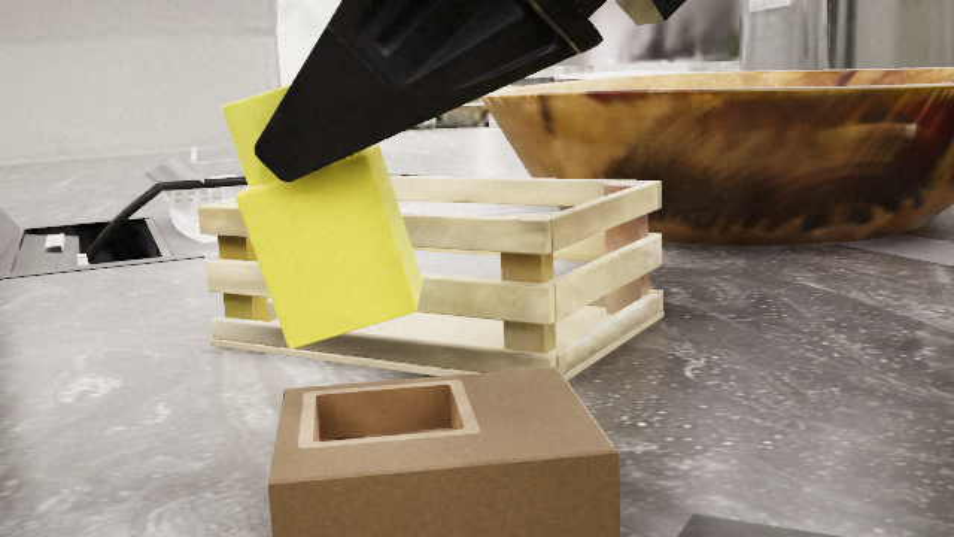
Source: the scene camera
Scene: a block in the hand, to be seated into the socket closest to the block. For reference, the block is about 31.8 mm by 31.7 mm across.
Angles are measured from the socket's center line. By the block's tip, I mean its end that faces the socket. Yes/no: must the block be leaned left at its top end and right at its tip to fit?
no

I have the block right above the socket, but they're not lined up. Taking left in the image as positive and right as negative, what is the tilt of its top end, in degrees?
14°

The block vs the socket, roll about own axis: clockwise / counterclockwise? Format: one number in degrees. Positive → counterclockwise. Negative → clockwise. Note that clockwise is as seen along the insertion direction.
-7

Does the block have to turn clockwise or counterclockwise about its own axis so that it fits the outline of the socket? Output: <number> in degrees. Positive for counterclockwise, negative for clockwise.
7
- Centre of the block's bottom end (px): [359, 313]
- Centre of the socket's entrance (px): [386, 411]
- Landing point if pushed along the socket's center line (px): [366, 415]
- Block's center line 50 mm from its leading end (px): [293, 118]

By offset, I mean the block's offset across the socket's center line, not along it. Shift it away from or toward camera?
Away

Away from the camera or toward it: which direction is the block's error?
Toward the camera.
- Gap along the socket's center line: 26.4 mm
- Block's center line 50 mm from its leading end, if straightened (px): [345, 109]
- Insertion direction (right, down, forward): [0.04, 0.98, 0.20]

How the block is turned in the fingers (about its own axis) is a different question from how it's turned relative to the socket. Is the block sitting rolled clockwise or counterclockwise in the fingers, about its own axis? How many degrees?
Clockwise, 1°

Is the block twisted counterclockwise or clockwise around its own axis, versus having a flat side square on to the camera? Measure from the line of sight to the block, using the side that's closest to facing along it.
Clockwise
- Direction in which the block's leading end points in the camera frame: [0.29, 0.93, 0.21]
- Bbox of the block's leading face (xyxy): [287, 280, 423, 350]

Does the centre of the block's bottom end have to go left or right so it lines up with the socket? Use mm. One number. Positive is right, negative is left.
5.1

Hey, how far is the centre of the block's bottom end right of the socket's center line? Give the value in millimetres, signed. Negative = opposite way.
-5.1
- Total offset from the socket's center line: 5.5 mm
